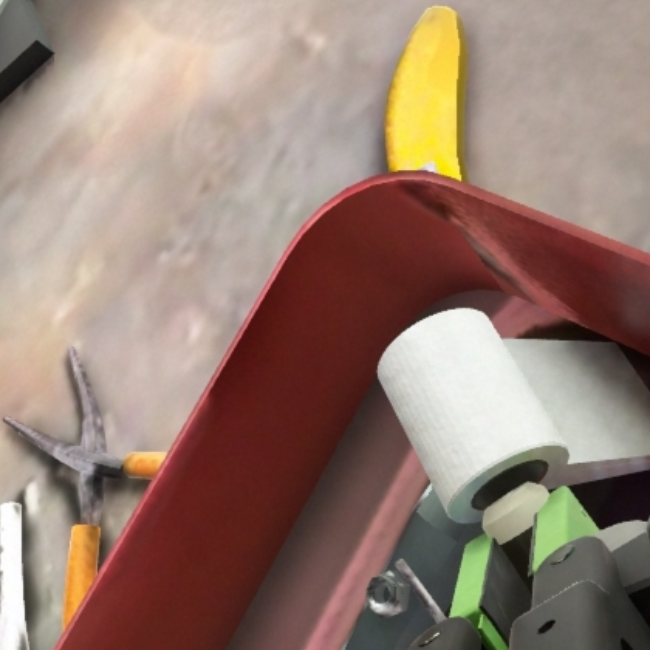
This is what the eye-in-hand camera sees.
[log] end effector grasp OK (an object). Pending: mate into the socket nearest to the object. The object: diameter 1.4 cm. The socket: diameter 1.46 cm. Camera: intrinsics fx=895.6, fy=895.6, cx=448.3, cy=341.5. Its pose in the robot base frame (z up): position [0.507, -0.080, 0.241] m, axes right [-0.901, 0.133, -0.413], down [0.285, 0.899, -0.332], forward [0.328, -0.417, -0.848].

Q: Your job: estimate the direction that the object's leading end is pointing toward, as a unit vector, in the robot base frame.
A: [0.29, -0.87, 0.39]
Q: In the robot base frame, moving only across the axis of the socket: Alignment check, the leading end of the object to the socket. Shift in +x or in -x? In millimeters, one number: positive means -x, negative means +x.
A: 1
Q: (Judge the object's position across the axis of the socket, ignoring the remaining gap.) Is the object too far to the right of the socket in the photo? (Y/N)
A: N
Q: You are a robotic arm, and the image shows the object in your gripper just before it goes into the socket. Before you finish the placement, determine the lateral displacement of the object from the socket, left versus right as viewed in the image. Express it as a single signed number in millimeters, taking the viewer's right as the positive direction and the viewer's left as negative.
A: -2 mm
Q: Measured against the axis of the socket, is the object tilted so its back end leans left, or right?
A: right
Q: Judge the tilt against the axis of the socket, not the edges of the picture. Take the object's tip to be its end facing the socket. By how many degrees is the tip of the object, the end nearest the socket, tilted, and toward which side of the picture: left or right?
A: 4° to the left
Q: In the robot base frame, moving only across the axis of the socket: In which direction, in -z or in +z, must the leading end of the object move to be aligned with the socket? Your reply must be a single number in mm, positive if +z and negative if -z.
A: -3
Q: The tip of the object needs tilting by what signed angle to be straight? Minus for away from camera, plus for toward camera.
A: -23°
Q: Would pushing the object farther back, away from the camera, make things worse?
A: No
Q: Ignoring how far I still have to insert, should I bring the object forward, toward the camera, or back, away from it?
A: I should bring it back.
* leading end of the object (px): (506, 496)
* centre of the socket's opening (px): (510, 485)
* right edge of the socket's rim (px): (543, 466)
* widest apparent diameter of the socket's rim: 75 px
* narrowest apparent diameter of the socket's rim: 27 px
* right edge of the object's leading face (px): (534, 477)
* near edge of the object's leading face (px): (508, 497)
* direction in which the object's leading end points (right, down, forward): [-0.54, -0.83, 0.13]
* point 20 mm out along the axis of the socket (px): (560, 576)
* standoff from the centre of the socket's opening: 2 mm
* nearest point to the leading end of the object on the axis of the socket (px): (515, 495)
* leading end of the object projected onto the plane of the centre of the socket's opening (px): (500, 485)
